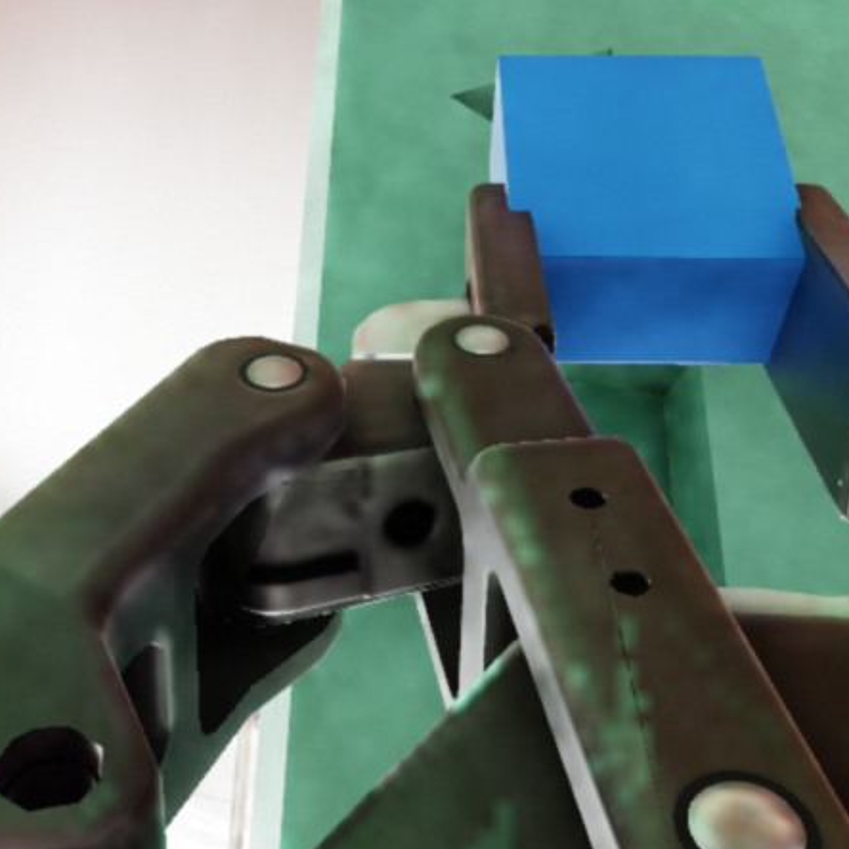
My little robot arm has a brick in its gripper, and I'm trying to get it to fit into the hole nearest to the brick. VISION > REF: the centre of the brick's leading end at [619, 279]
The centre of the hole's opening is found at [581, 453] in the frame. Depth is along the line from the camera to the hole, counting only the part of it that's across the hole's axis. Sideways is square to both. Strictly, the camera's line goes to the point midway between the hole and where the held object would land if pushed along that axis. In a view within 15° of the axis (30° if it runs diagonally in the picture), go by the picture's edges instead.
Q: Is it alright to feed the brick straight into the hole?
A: No. Tilt the brick's rear end 14 degrees right, pivoting on its leading end. Shift the brick 8.7 mm right and 10.1 mm closer to the camera. Then push it straight in.
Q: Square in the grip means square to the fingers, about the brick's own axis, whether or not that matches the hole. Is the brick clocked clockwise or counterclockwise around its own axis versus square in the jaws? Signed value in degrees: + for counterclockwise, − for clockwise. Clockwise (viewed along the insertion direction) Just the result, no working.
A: 0
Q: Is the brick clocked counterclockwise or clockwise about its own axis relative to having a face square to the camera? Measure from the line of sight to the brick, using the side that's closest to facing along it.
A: Counterclockwise
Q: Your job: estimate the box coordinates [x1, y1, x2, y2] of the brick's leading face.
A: [504, 197, 749, 371]
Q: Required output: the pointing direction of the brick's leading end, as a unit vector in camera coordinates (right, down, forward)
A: [0.02, 0.71, 0.71]
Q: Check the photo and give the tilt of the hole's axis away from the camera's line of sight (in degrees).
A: 32 degrees
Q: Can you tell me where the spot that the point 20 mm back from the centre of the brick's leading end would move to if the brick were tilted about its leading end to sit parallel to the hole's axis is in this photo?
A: [679, 190]
